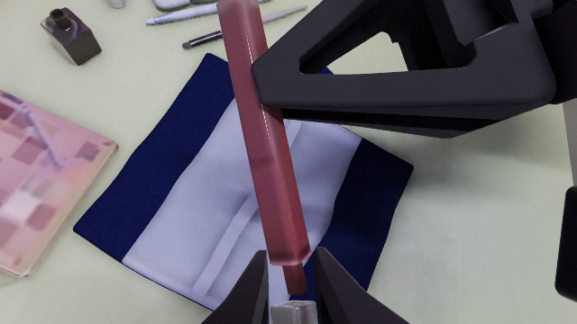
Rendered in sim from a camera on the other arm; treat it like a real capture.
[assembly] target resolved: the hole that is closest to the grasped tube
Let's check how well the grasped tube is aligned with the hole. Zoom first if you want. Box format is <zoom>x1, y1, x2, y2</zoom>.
<zoom>260, 194, 390, 324</zoom>
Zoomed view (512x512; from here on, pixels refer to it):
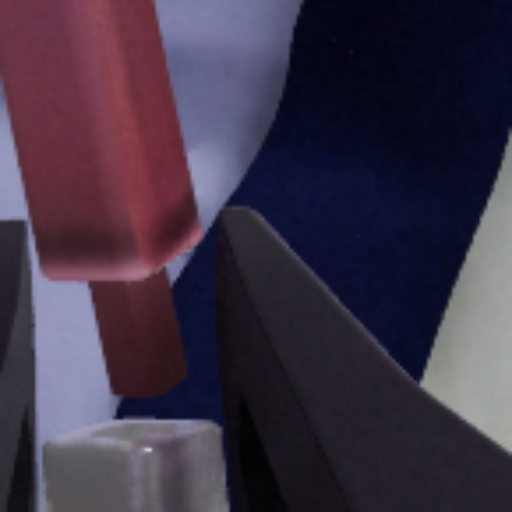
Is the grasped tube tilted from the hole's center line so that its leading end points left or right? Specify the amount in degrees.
7 degrees right
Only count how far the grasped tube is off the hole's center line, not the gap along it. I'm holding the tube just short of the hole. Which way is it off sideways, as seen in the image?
Right.
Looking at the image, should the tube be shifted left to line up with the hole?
Yes
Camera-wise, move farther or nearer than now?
Nearer
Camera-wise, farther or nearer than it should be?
Farther
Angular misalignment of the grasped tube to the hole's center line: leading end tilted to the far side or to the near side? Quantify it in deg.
14 degrees to the far side
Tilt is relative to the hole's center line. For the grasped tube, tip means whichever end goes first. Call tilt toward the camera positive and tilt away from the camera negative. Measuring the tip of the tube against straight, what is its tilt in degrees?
-14°
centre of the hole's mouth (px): (132, 430)
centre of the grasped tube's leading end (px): (149, 381)
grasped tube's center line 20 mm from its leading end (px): (104, 160)
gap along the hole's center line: 2.8 mm
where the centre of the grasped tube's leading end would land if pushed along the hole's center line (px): (152, 415)
